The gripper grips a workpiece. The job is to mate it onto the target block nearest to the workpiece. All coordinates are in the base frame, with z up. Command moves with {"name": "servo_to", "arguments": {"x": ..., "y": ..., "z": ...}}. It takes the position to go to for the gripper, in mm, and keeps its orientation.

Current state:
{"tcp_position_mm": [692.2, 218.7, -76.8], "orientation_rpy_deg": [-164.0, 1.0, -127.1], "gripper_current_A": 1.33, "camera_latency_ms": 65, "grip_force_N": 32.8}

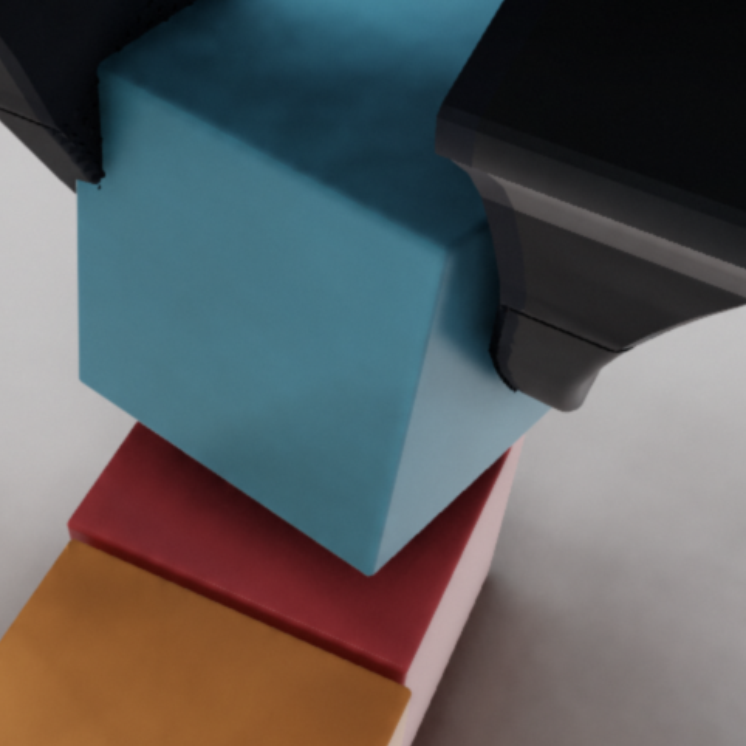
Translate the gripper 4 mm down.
{"name": "servo_to", "arguments": {"x": 692.2, "y": 218.7, "z": -80.8}}
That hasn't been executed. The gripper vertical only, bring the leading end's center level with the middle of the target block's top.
{"name": "servo_to", "arguments": {"x": 692.2, "y": 218.7, "z": -82.6}}
